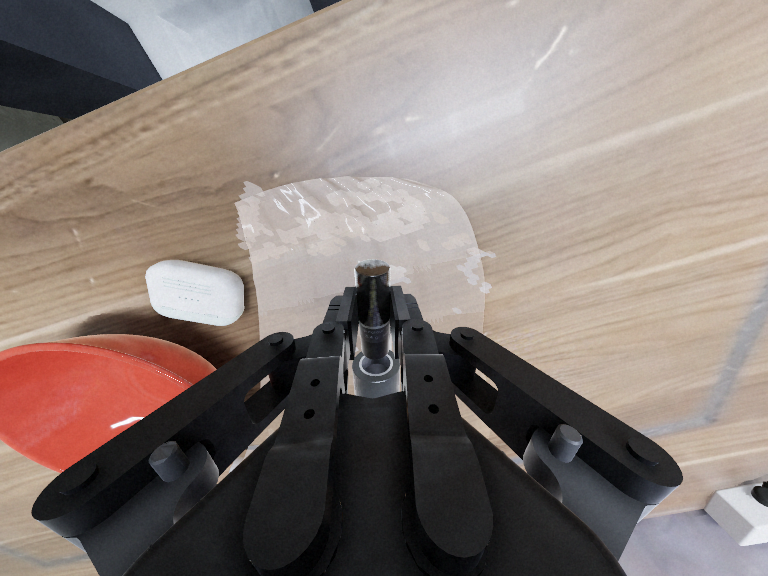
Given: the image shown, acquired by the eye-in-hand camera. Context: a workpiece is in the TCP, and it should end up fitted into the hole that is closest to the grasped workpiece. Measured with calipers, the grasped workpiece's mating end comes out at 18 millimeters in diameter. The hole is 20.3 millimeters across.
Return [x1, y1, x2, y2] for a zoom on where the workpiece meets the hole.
[270, 270, 460, 460]
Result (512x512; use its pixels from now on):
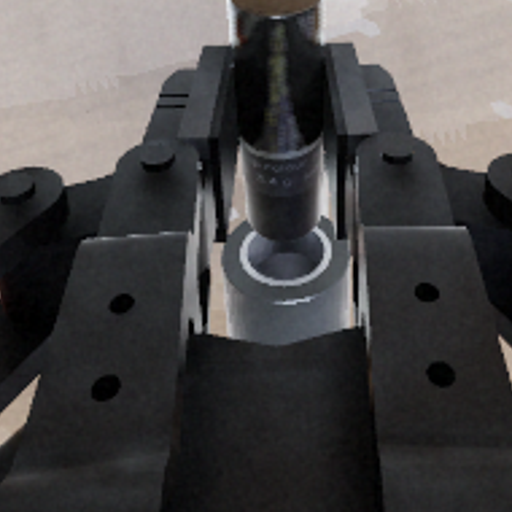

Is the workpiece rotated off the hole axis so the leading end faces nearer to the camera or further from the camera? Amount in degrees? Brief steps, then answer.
If it were straight, the workpiece would be seen about 49° from end-on
It's seen about 41° from end-on
Its rear end leans 49 - 41 = 8° nearer to the camera, so its leading end points further from the camera
Answer: 8° further

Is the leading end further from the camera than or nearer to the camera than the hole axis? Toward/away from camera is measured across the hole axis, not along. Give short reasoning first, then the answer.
Leading end at (284, 213), hole at (285, 250)
Gap along the axis ≈ 15.9 mm
Pushed straight in, it lands at (286, 262)
Its miss has a component of 12.4 px nearer to the camera
Scale that way ≈ 2.86 px/mm
Offset = 12.4 / 2.86 = 4.3 mm
Answer: nearer

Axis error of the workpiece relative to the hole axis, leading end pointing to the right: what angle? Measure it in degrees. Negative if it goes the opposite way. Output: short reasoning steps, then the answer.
Leading end at (284, 213)
50 mm back along its center line: (277, 43)
If it were straight, that would be at (277, 25)
The difference has a component of 0.2 px to the left
At about 4.94 px/mm, that's 0.2 / 4.94 = 0.0 mm
Its rear end leans asin(0.0 / 50) = 0° that way
Answer: 0

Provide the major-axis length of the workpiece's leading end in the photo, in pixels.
74

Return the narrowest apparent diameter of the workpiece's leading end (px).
58

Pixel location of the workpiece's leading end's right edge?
(321, 212)

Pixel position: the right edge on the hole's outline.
(324, 248)

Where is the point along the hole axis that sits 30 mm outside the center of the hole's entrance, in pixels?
(282, 155)

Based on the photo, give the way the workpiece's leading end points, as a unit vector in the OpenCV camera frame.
[0.00, 0.82, 0.57]
